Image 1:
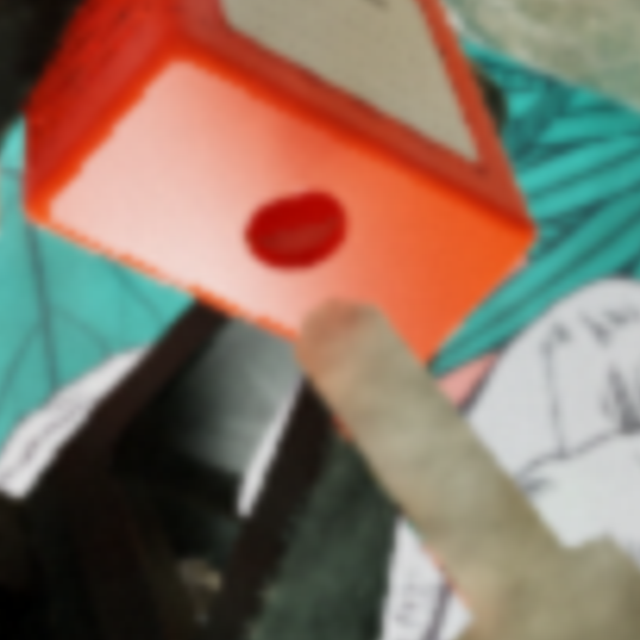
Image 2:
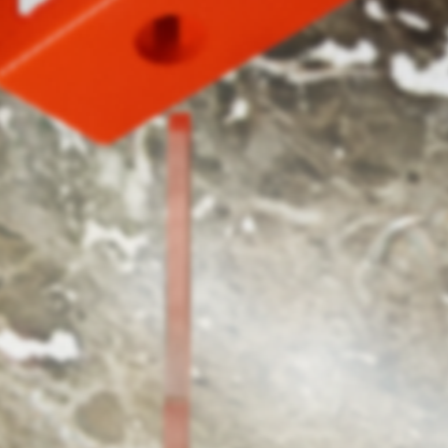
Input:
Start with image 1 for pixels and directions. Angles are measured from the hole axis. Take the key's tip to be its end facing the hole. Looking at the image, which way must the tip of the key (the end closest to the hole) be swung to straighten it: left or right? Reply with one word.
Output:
right
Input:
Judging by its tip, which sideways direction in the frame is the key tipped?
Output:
Left
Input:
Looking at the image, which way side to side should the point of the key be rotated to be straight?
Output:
Right
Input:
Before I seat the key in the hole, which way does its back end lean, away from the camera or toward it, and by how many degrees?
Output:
Away from the camera, by 6 degrees.
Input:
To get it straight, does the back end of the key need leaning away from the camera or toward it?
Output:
Toward the camera
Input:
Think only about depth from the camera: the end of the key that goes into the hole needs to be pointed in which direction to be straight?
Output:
Away from the camera
